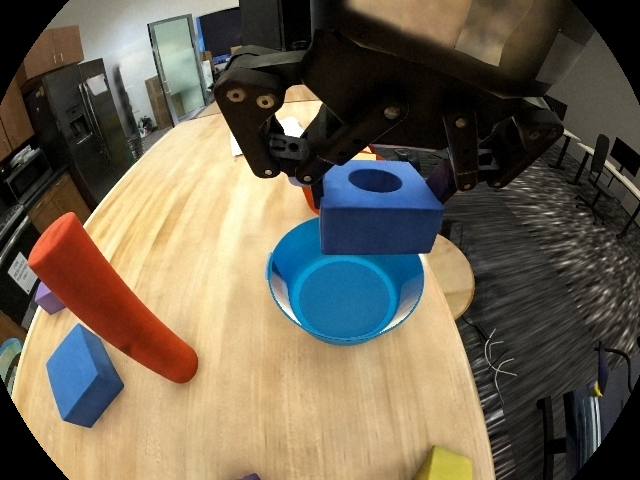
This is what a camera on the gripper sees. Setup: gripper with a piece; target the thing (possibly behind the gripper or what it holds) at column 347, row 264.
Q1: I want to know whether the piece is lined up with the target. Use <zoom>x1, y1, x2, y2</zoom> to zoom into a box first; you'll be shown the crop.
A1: <zoom>220, 90, 510, 380</zoom>
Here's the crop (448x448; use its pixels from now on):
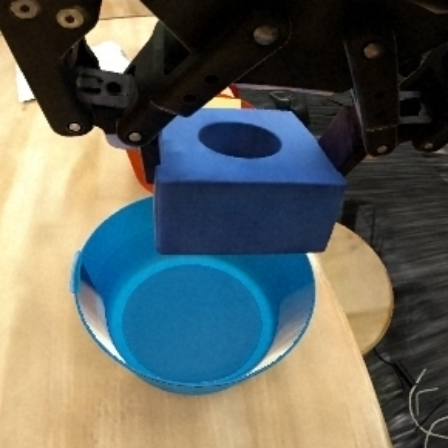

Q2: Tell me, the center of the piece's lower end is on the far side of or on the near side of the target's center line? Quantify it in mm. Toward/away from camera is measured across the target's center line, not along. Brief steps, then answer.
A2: Bottom at (230, 204), target at (197, 269)
Gap along the axis ≈ 19.2 mm
Pushed straight in, it lands at (226, 231)
Its miss has a component of 41.8 px to the far side
Scale that way ≈ 1.46 px/mm
Offset = 41.8 / 1.46 = 28.6 mm
Answer: far side, 28.6 mm

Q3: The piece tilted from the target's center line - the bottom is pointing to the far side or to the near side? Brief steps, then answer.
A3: Bottom at (230, 204)
30 mm back along its center line: (237, 150)
If it were straight, that would be at (236, 154)
The difference has a component of 4.3 px to the far side
At about 1.2 px/mm, that's 4.3 / 1.2 = 3.6 mm
Its tail end leans asin(3.6 / 30) = 7° that way, so its bottom points to the near side
Answer: near side

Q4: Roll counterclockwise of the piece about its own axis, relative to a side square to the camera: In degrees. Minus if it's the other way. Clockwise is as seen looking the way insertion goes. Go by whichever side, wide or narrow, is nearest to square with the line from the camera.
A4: 14

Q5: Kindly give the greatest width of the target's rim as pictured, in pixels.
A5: 234 px

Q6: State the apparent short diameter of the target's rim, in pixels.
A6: 187 px

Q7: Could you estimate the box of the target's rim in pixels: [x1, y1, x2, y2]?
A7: [80, 193, 312, 381]

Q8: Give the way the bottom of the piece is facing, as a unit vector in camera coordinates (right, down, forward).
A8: [0.01, 0.78, 0.63]
